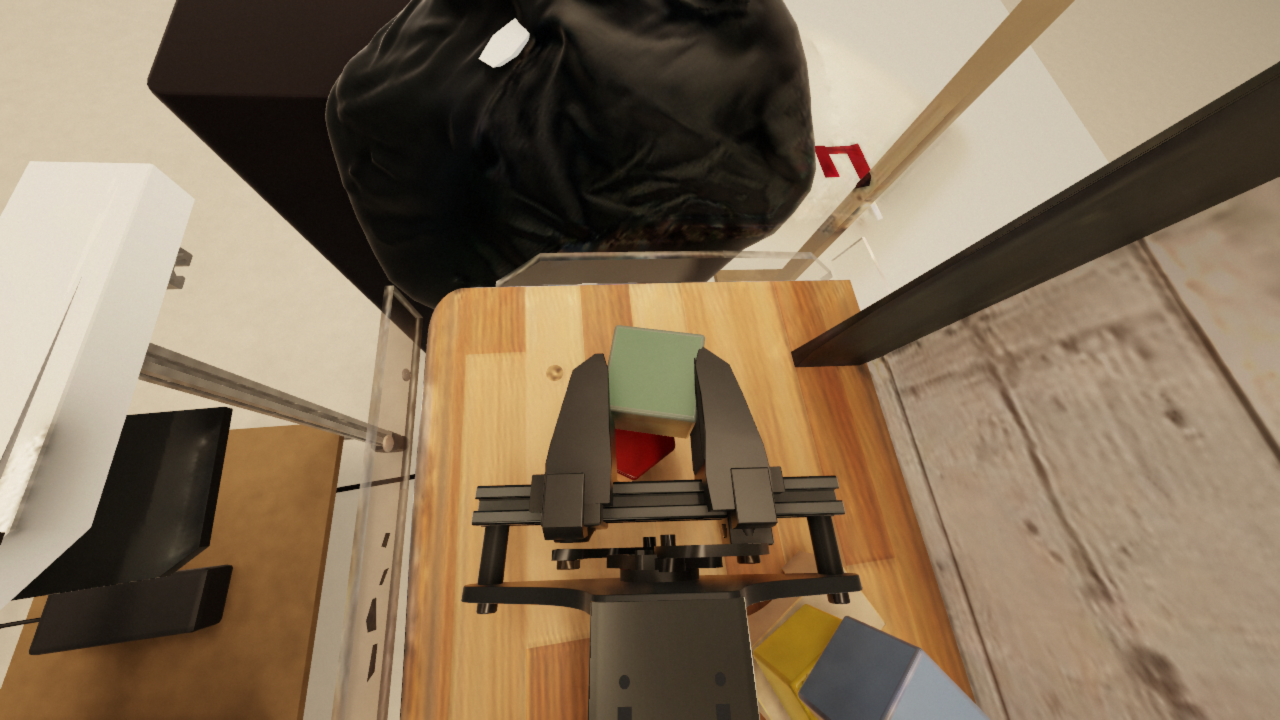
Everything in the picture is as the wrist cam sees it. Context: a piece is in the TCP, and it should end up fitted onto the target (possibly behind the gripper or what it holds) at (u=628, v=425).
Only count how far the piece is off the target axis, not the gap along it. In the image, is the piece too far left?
No
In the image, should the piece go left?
Yes
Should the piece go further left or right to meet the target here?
left
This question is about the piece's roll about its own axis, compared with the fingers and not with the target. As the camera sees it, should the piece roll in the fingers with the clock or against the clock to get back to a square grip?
against the clock
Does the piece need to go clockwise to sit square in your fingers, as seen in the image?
No
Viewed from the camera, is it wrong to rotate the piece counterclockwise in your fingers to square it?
No
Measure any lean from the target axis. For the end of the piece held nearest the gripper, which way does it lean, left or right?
left
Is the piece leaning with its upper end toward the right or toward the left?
Its upper end is leaning toward the left.
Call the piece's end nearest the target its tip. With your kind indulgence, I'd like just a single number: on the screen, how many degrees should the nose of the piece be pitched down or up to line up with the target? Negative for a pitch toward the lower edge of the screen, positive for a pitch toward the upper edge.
+1.9°
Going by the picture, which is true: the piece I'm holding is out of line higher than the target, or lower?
higher
